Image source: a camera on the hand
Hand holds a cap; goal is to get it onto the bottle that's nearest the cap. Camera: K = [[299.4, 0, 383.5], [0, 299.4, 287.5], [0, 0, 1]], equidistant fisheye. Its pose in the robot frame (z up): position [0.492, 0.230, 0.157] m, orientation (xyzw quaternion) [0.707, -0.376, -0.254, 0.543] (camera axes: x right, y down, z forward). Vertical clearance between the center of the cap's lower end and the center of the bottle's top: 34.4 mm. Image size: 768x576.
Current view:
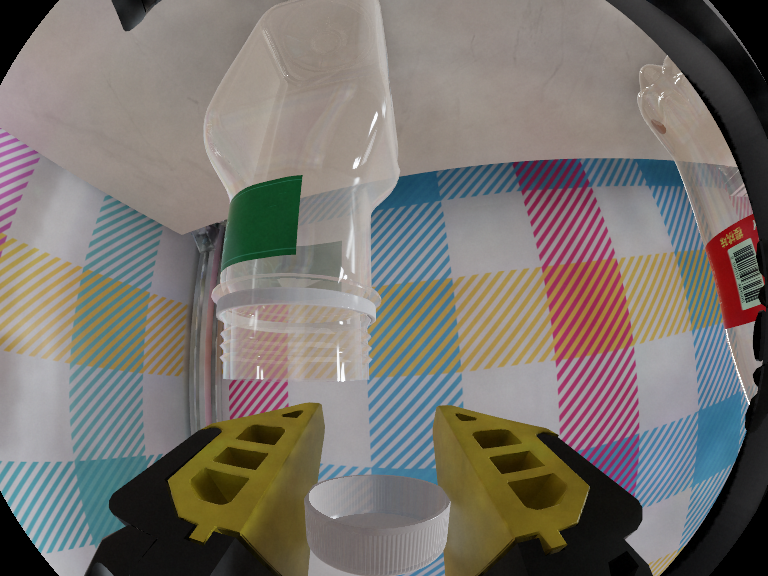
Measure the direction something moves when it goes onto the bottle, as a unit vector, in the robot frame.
[0.00, 0.00, -1.00]

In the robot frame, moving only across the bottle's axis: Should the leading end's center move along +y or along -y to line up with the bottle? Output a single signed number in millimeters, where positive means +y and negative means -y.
20.8

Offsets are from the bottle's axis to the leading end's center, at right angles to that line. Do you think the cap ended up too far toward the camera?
No

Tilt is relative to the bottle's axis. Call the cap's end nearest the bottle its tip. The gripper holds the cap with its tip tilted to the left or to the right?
The tip is tilted to the right.

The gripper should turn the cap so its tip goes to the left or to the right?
So the tip goes to the left.

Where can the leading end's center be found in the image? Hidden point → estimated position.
[377, 496]

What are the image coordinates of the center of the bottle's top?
[296, 380]

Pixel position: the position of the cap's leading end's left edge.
[304, 494]

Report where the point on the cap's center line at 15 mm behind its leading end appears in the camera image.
[376, 538]

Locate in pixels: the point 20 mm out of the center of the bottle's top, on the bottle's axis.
[300, 459]

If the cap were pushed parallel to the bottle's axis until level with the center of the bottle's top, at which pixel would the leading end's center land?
[371, 378]

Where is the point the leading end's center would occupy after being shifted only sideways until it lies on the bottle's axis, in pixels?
[305, 510]
